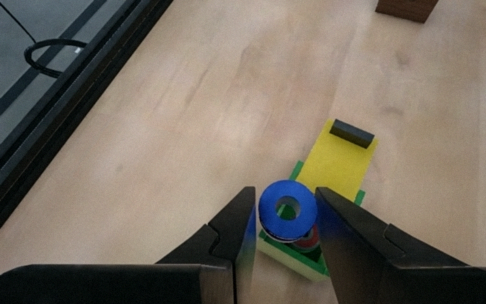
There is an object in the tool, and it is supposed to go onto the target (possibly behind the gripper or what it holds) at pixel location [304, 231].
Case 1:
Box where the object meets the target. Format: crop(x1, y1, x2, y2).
crop(200, 124, 380, 304)
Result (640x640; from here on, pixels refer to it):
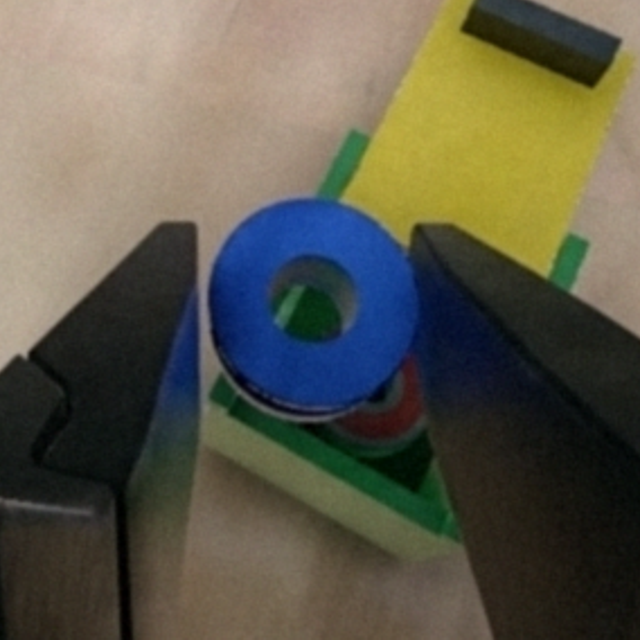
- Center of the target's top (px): [372, 380]
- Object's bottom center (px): [302, 324]
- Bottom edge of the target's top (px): [378, 451]
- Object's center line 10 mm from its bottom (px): [309, 306]
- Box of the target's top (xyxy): [304, 315, 440, 450]
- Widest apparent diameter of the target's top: 142 px
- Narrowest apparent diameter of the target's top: 128 px
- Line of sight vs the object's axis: 11°
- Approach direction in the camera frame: [0.03, 0.46, 0.89]
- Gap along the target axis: 39 mm
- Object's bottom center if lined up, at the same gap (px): [429, 304]
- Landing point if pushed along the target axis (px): [275, 396]
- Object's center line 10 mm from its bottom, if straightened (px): [312, 298]
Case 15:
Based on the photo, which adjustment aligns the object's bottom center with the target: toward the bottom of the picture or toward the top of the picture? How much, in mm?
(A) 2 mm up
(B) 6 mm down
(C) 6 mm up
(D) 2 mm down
A
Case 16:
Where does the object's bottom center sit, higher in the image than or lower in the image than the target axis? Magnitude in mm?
2 mm lower
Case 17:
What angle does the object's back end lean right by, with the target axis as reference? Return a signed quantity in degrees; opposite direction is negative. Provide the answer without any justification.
-2
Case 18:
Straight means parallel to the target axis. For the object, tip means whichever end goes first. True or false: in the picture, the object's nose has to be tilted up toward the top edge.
False
